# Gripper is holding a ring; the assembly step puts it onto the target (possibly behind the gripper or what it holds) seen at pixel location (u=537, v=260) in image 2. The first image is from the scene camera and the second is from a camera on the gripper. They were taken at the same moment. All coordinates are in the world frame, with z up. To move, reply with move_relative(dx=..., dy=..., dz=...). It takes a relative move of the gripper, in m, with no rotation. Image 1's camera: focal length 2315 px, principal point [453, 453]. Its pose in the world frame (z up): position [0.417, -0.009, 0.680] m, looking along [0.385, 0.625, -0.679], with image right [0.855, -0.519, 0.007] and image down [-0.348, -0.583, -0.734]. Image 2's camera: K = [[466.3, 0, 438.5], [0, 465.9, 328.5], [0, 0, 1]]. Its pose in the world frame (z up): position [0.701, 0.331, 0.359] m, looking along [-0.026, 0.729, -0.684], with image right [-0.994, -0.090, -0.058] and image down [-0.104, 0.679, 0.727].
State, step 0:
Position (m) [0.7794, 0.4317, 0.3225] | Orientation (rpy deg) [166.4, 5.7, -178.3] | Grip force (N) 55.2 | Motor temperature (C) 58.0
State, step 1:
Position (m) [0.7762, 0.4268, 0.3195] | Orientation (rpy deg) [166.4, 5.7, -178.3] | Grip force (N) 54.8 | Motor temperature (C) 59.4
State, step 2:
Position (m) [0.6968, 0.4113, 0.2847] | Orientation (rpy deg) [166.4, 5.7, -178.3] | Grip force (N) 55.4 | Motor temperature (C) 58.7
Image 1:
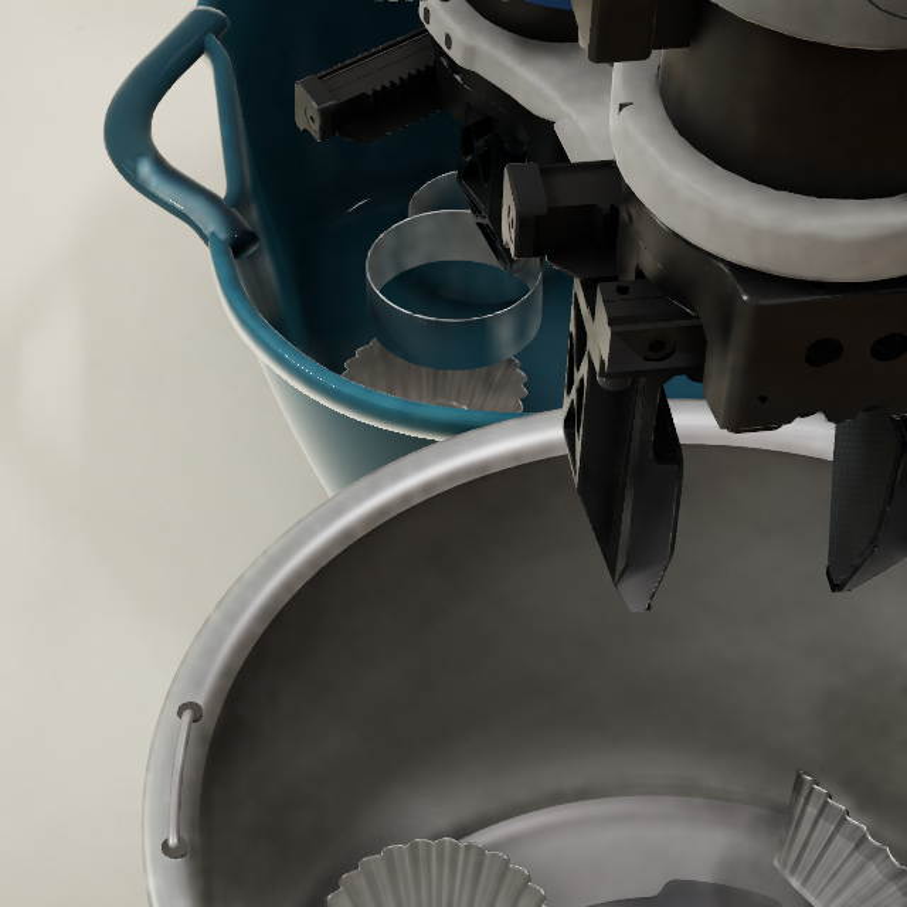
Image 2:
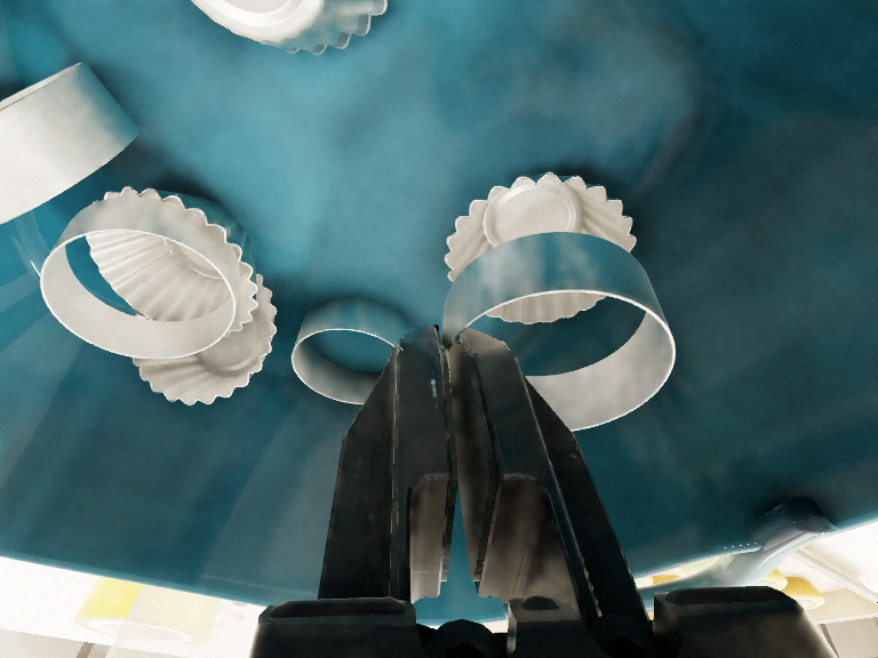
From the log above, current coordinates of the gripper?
[0.6968, 0.4113, 0.2847]
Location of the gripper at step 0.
[0.7794, 0.4317, 0.3225]
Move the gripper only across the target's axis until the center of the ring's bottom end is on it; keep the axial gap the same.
move_relative(dx=-0.0028, dy=0.0069, dz=0.0000)
